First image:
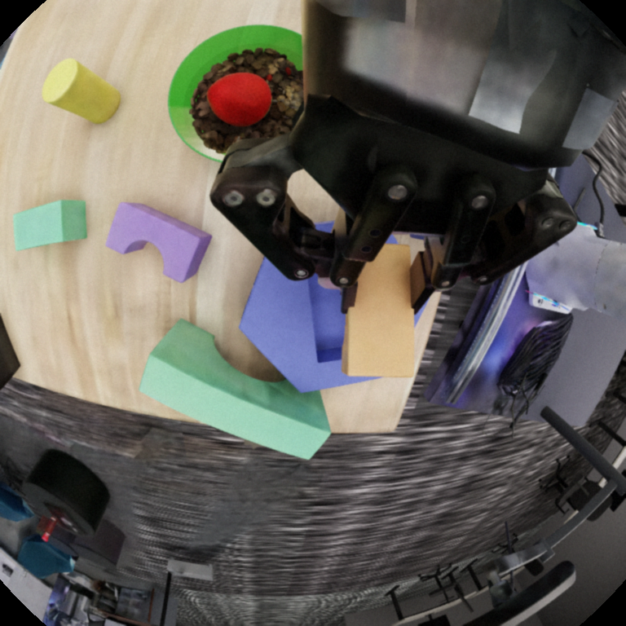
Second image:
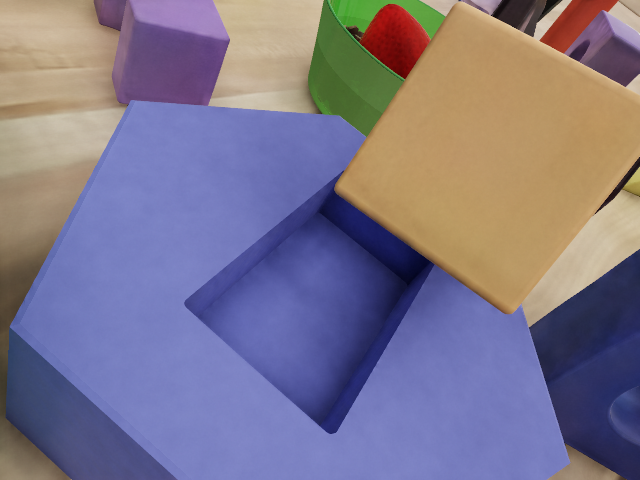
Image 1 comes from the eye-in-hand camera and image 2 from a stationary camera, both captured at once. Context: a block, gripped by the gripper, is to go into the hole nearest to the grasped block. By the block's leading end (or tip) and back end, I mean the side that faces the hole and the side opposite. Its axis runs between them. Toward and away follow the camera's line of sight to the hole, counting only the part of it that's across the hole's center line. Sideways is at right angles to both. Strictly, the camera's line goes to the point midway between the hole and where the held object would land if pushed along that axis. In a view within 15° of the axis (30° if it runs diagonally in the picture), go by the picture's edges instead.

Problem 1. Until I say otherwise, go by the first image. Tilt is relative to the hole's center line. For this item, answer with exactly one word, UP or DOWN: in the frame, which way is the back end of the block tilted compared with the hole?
UP

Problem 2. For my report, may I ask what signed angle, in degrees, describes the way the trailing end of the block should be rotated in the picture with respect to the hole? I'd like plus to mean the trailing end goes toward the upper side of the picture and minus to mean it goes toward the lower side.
-27°

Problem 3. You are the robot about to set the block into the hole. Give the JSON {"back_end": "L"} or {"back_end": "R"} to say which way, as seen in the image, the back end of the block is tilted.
{"back_end": "L"}

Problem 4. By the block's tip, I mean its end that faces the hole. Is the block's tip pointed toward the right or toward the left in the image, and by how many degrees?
Toward the right, 8°

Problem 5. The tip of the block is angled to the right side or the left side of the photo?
It is angled to the right side.

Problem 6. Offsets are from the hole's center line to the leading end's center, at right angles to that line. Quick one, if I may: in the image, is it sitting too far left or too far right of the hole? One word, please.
right

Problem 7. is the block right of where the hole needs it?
yes

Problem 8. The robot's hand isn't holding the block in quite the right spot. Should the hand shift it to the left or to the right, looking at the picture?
It should shift it to the left.

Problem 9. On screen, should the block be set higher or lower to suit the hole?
lower

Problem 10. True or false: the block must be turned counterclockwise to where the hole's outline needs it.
True

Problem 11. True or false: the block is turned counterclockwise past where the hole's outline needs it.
False

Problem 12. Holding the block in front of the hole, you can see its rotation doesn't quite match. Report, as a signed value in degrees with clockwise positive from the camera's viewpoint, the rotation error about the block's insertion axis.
+9 degrees
